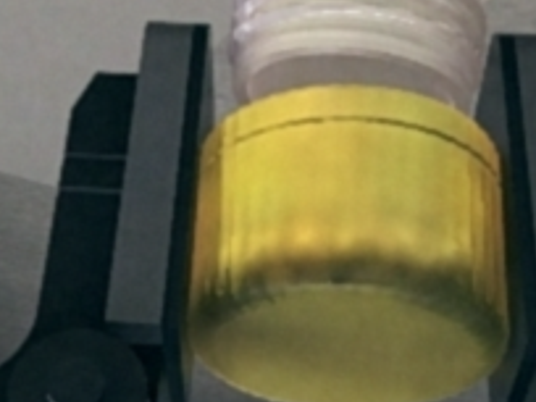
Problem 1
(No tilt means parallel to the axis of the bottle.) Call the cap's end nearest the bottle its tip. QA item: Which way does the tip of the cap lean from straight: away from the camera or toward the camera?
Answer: The tip leans 9.1° away from the camera.
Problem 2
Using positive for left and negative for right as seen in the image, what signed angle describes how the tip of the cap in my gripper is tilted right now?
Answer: 5.1°
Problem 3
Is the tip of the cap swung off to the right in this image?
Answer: No.
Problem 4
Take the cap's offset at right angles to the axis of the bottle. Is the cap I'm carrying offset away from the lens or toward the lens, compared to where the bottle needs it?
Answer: It's offset away from the lens.
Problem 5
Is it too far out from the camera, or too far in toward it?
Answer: Too far out from the camera, 1.8 mm.
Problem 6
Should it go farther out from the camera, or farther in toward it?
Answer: Farther in toward the camera, 1.8 mm.
